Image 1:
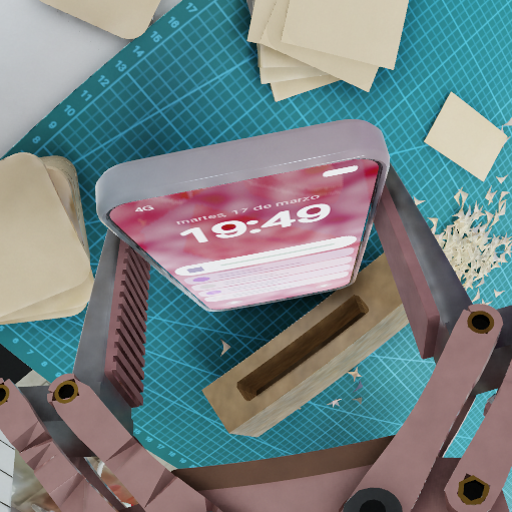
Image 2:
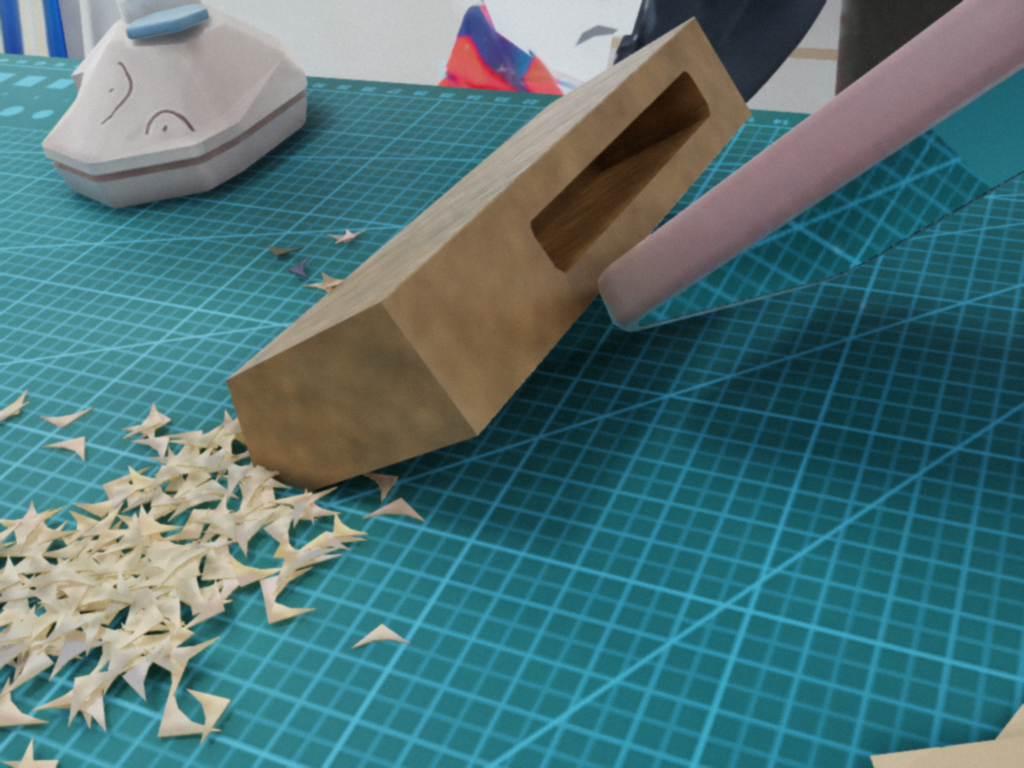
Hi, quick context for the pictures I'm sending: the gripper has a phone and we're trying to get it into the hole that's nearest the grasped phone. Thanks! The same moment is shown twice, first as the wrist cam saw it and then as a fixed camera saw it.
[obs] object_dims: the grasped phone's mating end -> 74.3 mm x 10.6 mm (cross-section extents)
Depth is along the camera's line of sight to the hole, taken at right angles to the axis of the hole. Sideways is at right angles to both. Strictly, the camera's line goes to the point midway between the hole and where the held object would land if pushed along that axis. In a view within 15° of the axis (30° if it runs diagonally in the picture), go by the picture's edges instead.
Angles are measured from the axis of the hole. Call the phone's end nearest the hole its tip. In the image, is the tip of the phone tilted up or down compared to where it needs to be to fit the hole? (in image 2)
down
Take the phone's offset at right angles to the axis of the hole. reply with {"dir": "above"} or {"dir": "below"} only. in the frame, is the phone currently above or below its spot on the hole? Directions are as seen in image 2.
{"dir": "below"}
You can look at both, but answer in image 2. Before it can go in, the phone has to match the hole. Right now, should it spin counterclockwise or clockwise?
counterclockwise
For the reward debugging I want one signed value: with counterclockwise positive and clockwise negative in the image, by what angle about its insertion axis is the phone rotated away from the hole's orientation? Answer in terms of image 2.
-26°
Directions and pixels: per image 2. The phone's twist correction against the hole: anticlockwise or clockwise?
The twist correction is anticlockwise.
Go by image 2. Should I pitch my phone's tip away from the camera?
No.
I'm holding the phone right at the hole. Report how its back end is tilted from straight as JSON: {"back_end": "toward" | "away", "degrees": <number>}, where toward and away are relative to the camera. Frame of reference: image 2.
{"back_end": "toward", "degrees": 8}
